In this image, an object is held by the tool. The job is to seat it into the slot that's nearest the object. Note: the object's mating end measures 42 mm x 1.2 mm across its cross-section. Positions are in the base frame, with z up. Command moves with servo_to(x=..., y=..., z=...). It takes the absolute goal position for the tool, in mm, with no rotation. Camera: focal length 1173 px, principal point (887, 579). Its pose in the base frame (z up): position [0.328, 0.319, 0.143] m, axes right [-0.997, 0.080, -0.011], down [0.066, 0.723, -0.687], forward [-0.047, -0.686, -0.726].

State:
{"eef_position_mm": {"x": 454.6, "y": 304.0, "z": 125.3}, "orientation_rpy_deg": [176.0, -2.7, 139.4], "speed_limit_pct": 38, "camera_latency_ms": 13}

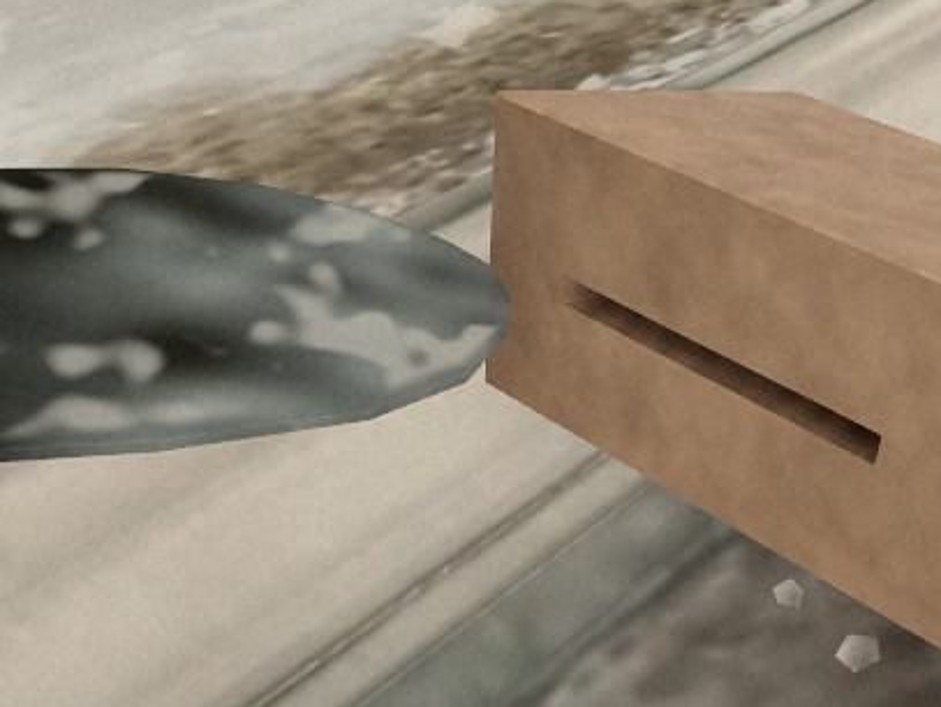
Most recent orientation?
[176.0, -2.7, 139.4]
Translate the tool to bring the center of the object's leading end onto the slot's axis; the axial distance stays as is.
servo_to(x=432.8, y=323.9, z=125.0)
